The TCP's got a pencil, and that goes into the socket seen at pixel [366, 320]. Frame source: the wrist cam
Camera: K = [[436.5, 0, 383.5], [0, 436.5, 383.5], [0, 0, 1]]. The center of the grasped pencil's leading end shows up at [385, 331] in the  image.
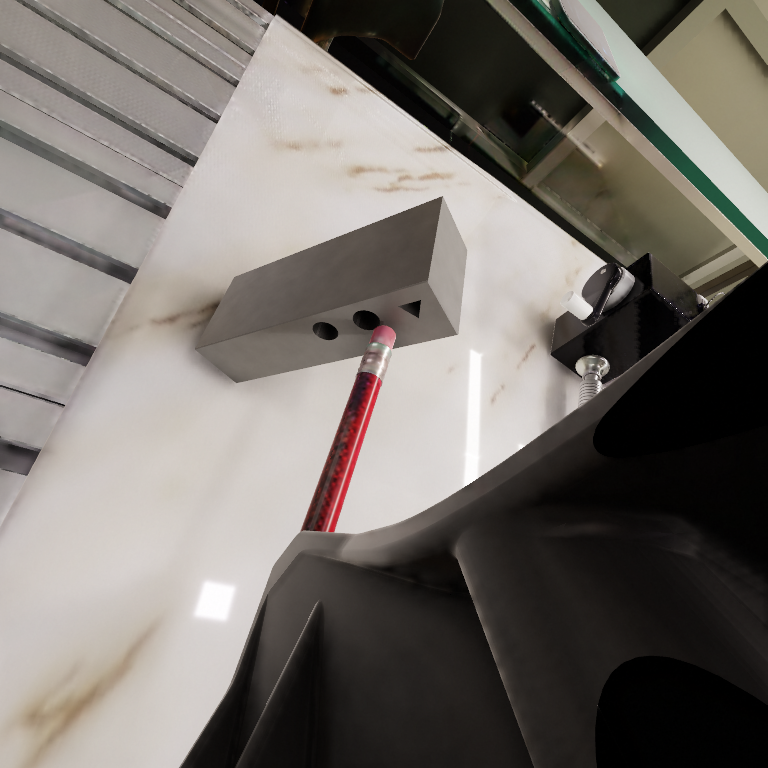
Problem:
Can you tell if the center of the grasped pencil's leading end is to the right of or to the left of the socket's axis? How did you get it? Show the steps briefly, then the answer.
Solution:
Leading end at [385, 331], socket at [366, 320]
Gap along the axis ≈ 2.3 mm
Pushed straight in, it lands at [386, 326]
Its miss has a component of 21.1 px to the right
Scale that way ≈ 3.2 px/mm
Offset = 21.1 / 3.2 = 6.6 mm
So: Right
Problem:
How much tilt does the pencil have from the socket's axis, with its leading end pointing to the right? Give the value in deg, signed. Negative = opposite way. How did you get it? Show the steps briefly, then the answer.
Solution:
Leading end at [385, 331]
50 mm back along its center line: [335, 478]
If it were straight, that would be at [350, 482]
The difference has a component of 15.2 px to the left
At about 4.08 px/mm, that's 15.2 / 4.08 = 3.7 mm
Its back end leans asin(3.7 / 50) = 4° that way, so its leading end points to the right
So: 4
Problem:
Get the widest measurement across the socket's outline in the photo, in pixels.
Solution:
28
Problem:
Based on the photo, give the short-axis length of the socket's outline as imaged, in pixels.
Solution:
19
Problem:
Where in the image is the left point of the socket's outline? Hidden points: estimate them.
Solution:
[352, 316]
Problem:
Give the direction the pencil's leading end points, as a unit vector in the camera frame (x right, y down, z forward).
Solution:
[0.25, -0.79, 0.57]
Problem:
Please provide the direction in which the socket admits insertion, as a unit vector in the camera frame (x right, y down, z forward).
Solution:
[0.18, -0.81, 0.56]
